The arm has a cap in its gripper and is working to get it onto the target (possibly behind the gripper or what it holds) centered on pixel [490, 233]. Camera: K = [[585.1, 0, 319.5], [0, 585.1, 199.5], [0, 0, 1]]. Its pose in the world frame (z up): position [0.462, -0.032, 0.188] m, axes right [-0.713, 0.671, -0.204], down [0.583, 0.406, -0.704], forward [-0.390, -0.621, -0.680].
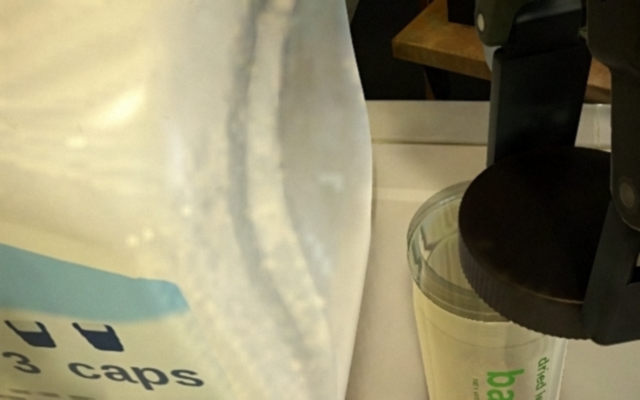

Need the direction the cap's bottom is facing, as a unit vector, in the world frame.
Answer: [0.02, -0.01, -1.00]
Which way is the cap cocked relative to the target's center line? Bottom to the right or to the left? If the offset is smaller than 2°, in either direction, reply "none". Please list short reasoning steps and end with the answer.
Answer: Bottom at (564, 250)
10 mm back along its center line: (569, 222)
If it were straight, that would be at (568, 223)
The difference has a component of 0.7 px to the right
At about 4.61 px/mm, that's 0.7 / 4.61 = 0.2 mm
Its top leans asin(0.2 / 10) = 1° that way, so its bottom points to the left
Answer: none
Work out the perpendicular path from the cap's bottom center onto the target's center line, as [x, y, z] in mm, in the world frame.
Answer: [2.5, -20.0, 0.0]
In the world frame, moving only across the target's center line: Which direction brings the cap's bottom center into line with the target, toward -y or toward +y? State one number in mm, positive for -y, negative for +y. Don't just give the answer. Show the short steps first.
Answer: Move to the right ≈ -18.5 mm, along [-0.51, 0.86, 0.00]
Move further from the camera ≈ 8.1 mm, along [-0.86, -0.51, 0.00]
y: -18.5 × 0.86 + 8.1 × -0.51 = -20.0 mm
Answer: 20.0
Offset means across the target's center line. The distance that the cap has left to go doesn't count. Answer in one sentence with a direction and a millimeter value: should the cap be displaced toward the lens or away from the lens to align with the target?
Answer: It should be displaced 8.1 mm away from the lens.
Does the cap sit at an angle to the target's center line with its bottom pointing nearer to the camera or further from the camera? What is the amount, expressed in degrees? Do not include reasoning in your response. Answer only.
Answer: 1° nearer
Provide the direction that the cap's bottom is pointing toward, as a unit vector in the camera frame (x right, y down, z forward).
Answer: [0.19, 0.71, 0.68]
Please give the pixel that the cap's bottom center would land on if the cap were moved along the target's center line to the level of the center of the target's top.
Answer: (563, 262)
